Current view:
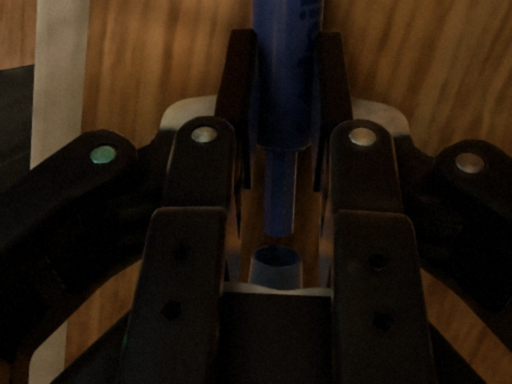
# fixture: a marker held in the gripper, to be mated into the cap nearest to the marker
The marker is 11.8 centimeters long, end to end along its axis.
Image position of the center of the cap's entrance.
(277, 256)
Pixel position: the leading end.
(278, 230)
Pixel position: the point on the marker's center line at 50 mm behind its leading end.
(285, 53)
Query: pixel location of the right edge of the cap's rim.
(299, 257)
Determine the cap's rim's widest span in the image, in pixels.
45 px
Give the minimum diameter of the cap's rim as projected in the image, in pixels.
20 px
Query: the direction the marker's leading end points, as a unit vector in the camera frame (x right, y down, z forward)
[-0.02, 0.94, 0.33]
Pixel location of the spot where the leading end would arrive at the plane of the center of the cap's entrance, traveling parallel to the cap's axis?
(276, 253)
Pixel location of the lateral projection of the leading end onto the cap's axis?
(278, 233)
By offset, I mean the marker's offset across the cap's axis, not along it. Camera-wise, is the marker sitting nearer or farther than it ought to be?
farther
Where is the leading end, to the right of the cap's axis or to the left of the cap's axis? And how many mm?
left, 0.1 mm
